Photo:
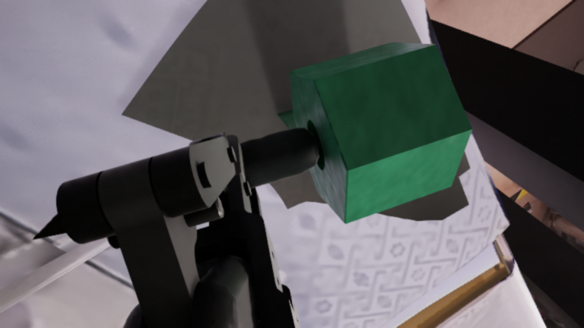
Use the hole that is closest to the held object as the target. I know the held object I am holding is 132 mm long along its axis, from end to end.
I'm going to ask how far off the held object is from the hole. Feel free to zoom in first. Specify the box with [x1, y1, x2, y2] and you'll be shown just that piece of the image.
[230, 90, 370, 230]
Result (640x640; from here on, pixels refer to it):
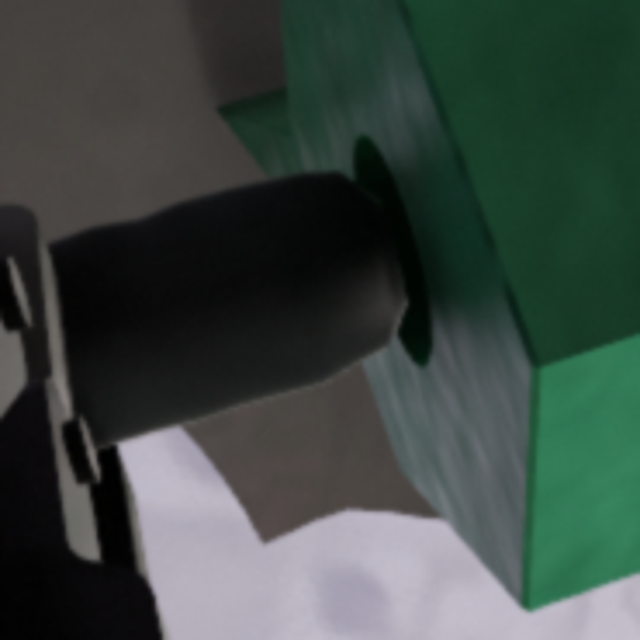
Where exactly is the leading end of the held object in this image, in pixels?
(393, 254)
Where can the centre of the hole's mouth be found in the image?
(391, 252)
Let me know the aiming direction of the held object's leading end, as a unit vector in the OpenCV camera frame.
[0.96, -0.27, 0.05]
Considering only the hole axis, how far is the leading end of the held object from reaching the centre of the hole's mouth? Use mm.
1 mm
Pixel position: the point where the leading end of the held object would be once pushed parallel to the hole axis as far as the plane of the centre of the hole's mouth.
(406, 250)
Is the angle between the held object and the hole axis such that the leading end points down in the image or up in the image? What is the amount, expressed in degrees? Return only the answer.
Down, 2 degrees
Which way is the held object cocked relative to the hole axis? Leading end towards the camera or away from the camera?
Towards
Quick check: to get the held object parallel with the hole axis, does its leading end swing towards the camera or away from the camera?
Away
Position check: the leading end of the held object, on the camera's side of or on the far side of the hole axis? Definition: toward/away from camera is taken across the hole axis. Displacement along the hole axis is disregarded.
Camera's side
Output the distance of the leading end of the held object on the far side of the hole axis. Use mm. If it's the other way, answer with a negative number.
-6
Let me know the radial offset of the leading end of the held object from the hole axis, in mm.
6 mm
